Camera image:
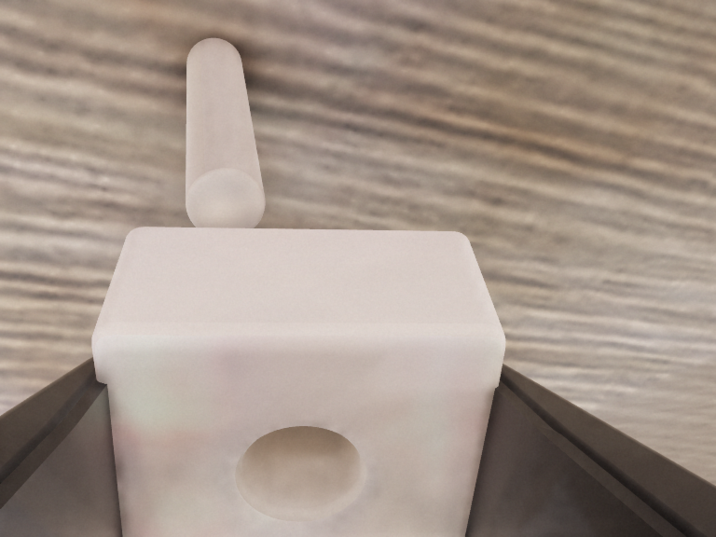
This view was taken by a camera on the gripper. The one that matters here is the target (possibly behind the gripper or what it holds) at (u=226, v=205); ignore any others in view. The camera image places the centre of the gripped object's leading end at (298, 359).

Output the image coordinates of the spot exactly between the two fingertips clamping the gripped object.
(286, 392)
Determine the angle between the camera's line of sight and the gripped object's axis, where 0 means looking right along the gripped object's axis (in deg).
37°
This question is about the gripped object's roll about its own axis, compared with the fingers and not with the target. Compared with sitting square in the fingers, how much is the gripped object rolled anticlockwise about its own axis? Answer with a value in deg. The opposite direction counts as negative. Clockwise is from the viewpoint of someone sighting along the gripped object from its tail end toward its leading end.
1
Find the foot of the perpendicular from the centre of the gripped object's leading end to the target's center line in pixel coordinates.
(233, 304)
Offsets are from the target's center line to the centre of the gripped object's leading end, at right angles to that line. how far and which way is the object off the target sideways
5.2 mm right
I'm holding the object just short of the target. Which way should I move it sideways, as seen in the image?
Left.
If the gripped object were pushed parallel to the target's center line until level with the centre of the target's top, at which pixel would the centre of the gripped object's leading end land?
(280, 256)
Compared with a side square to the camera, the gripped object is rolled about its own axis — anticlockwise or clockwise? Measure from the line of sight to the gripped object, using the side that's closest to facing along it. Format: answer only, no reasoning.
Clockwise
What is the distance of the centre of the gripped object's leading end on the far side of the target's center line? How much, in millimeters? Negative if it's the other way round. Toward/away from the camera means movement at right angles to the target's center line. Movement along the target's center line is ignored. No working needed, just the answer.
7.3
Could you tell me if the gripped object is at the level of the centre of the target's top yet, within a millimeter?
No
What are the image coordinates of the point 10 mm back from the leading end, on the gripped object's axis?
(299, 431)
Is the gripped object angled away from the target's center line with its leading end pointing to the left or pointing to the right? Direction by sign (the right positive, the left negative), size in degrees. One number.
6
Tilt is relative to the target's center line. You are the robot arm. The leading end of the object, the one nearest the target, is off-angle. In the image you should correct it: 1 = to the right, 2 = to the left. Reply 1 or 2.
2
